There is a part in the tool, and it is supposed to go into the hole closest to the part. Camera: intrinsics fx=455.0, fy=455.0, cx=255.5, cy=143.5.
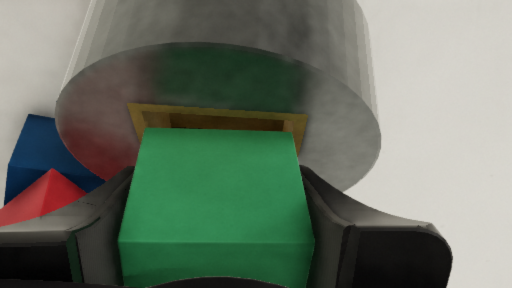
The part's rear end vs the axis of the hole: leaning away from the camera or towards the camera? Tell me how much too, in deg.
23° towards

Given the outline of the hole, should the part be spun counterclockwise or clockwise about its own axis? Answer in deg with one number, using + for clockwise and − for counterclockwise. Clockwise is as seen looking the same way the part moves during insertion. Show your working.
Across its leading end, its midline runs from (149, 183) to (284, 186)
Matched to the hole, that would run from (149, 184) to (284, 184)
So it's rolled about 2° clockwise
Final answer: -2

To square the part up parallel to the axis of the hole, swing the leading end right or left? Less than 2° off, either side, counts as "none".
Right

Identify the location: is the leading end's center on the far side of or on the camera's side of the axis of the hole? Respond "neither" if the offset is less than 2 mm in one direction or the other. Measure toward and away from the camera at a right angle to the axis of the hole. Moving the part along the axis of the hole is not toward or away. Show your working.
Leading end at (217, 184), hole at (219, 154)
Gap along the axis ≈ 13.2 mm
Pushed straight in, it lands at (220, 153)
Its miss has a component of 0.7 px towards the camera
Scale that way ≈ 1.28 px/mm
Offset = 0.7 / 1.28 = 0.5 mm
Final answer: neither

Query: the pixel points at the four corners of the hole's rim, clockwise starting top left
(140, 110), (294, 120), (280, 187), (161, 180)

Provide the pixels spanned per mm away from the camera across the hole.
1.3

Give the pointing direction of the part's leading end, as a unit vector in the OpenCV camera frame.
[-0.05, -0.59, 0.81]

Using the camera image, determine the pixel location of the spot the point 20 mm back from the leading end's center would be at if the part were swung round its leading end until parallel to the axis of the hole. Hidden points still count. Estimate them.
(212, 236)
